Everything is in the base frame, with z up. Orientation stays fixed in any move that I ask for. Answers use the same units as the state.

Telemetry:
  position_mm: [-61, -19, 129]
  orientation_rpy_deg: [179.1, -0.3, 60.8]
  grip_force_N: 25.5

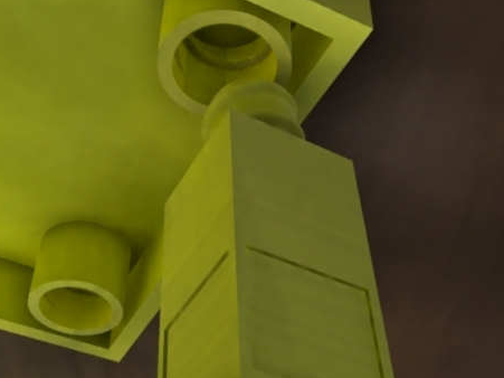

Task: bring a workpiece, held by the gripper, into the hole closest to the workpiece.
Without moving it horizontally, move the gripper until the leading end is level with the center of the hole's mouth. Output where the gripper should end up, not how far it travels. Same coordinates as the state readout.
[-61, -19, 122]
